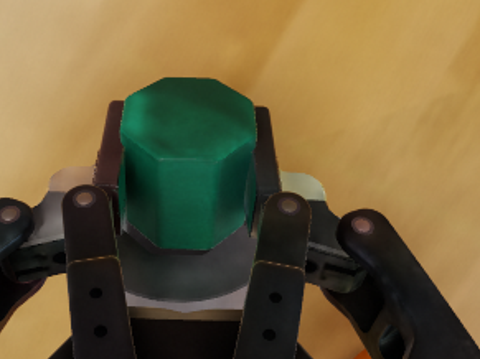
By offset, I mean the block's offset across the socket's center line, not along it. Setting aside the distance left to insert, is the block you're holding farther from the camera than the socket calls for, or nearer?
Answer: Nearer
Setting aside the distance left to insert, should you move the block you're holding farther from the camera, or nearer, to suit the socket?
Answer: Farther
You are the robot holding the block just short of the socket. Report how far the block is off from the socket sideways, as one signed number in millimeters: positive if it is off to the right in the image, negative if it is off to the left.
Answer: +2 mm
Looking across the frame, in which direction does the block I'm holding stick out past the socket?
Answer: To the right.
